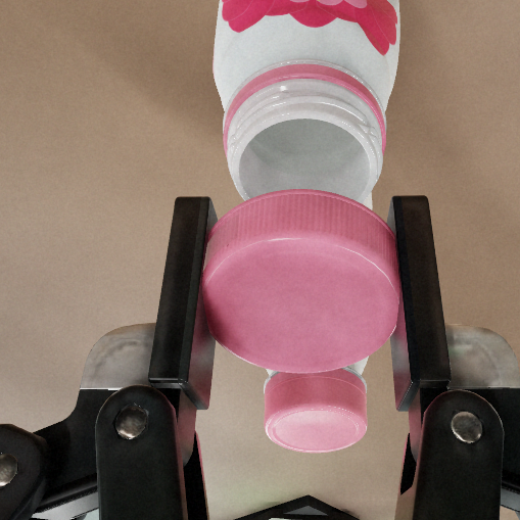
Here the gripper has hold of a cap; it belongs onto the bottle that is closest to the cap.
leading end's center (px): (301, 269)
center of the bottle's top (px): (304, 173)
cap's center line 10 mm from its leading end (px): (300, 306)
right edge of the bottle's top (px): (378, 174)
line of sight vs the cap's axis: 44°
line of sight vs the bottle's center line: 39°
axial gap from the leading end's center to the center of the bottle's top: 26.7 mm
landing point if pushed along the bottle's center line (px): (302, 185)
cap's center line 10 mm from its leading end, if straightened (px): (301, 308)
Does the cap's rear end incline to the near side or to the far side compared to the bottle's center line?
near side
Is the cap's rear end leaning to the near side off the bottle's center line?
yes
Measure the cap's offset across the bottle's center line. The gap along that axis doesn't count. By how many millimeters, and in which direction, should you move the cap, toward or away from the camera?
3.5 mm toward the camera
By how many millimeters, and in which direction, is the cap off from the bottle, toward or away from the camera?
3.5 mm away from the camera
